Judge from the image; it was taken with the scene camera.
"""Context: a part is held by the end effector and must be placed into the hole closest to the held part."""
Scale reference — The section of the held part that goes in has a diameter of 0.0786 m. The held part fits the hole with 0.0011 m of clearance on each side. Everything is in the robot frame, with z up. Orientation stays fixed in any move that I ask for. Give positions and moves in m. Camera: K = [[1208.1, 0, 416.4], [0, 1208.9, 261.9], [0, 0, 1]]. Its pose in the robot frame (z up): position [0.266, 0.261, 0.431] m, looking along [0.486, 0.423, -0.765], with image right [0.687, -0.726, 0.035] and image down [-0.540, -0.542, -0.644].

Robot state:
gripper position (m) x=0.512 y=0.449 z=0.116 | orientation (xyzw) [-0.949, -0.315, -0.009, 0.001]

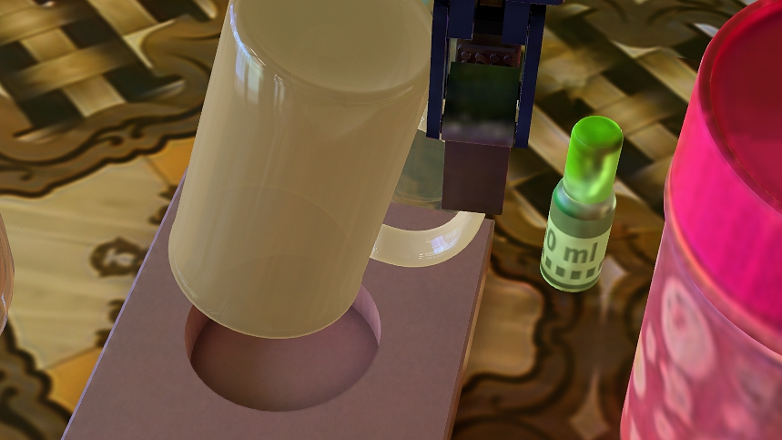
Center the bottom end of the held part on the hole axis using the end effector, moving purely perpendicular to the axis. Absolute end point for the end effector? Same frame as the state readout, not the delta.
x=0.506 y=0.435 z=0.116
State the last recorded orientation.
[-0.949, -0.315, -0.009, 0.001]
